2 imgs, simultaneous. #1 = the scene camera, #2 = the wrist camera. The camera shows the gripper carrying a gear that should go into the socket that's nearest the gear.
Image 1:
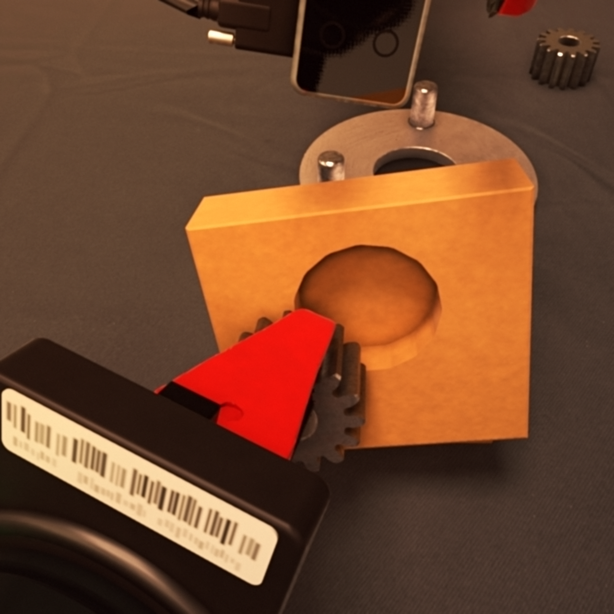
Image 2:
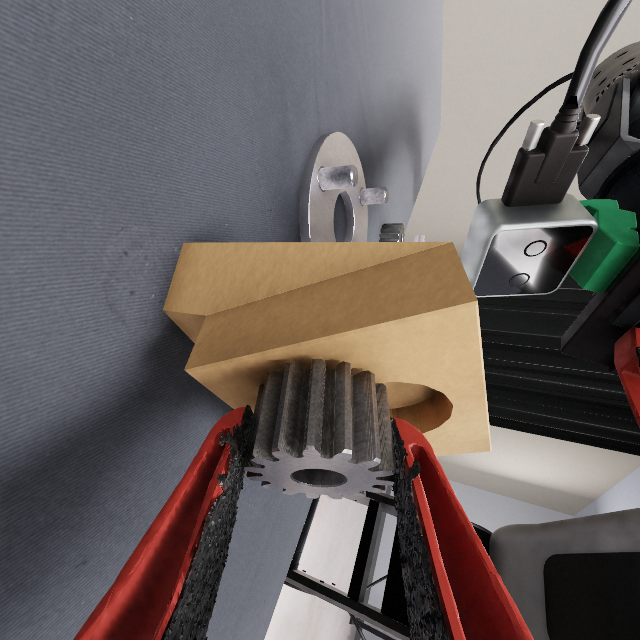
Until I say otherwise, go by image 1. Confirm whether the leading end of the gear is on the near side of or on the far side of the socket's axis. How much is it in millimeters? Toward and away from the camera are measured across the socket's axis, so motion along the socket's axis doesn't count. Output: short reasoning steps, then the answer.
Image 1: leading end at (298, 366), socket at (367, 311)
Image 2: leading end at (323, 395), socket at (389, 414)
Let g be the gap along the axis, d the offset away from image 1's camera, and s the offset to the right in image 1
s ≈ -19.5 mm
In image 1 it looks 17.1 mm out along the axis: 0.52 g + 0.85 d + 0.09 s = 17.1
In image 2 it looks -6.8 mm out along the axis: 0.9 g + 0.44 s = -6.8
Solving: g = 2.0 mm, d = 21.0 mm
Answer: 21.0 mm to the far side
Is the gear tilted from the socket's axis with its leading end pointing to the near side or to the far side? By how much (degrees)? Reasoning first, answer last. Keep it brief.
Leading end at (298, 366)
10 mm back along its center line: (295, 386)
If it were straight, that would be at (295, 386)
The difference has a component of 0.1 px to the far side
At about 2.63 px/mm, that's 0.1 / 2.63 = 0.0 mm
Its tail end leans asin(0.0 / 10) = 0° that way
Answer: 0 degrees
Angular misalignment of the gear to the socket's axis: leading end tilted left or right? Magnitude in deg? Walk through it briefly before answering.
Leading end at (298, 366)
10 mm back along its center line: (295, 386)
If it were straight, that would be at (295, 386)
The difference has a component of 0.4 px left
At about 3.32 px/mm, that's 0.4 / 3.32 = 0.1 mm
Its tail end leans asin(0.1 / 10) = 1° that way, so its leading end points right
Answer: 1 degree right
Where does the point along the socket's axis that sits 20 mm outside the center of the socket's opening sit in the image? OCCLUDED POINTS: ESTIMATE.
(367, 349)
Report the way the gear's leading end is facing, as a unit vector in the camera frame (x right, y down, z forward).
[0.09, -0.51, 0.85]
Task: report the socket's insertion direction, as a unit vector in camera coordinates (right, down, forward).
[0.08, -0.51, 0.86]
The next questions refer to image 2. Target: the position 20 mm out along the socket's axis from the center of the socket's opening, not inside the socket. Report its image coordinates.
(395, 472)
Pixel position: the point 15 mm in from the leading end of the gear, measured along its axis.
(320, 440)
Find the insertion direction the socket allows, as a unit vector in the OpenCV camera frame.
[0.05, -0.73, 0.68]
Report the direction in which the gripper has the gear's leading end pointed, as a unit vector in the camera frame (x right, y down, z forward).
[0.06, -0.72, 0.69]
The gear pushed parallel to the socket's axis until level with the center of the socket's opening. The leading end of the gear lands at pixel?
(323, 390)
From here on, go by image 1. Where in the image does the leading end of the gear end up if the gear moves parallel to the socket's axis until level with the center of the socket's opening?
(299, 362)
